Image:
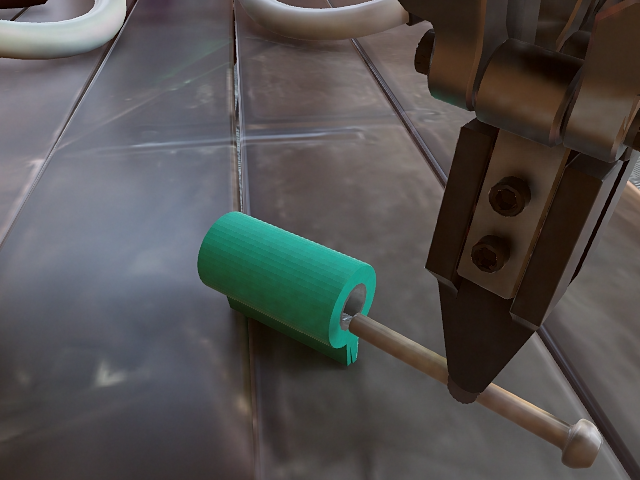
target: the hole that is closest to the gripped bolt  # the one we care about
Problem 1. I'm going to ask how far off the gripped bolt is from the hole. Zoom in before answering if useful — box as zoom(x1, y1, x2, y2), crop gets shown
zoom(280, 230, 470, 420)
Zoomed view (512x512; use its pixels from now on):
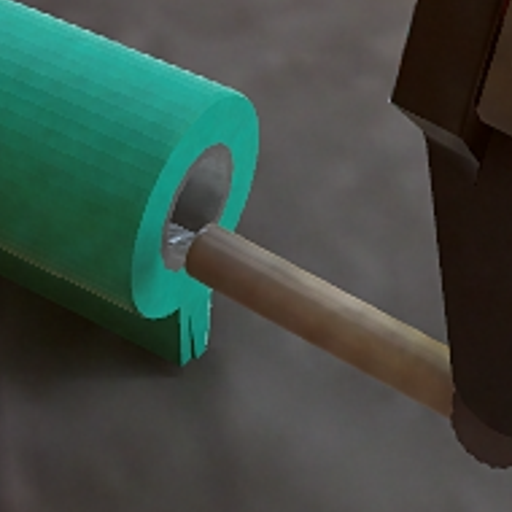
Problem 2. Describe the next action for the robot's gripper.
Tilt the gripped bolt's tail end 3° up in the image, pivoting on its leading end. Shift the gripped bolt 3 mm up in the image and 6 mm away from the camera. Then guide it straight in.
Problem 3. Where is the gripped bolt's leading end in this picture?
(198, 247)
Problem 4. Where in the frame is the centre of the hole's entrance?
(197, 207)
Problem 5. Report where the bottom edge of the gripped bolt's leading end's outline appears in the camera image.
(184, 274)
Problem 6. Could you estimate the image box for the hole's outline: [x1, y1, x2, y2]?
[167, 155, 227, 259]
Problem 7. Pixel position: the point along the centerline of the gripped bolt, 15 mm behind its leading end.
(355, 332)
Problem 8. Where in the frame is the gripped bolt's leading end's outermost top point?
(212, 220)
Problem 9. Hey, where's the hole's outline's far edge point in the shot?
(216, 216)
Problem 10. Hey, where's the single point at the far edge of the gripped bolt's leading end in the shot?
(208, 251)
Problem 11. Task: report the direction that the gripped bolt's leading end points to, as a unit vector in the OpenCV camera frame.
[-0.81, -0.39, 0.45]
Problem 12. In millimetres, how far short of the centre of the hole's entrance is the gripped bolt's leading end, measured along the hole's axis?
4 mm
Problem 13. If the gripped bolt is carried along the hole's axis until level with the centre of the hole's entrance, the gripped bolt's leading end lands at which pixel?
(160, 230)
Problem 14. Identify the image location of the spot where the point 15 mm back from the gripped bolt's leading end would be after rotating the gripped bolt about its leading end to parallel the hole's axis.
(359, 321)
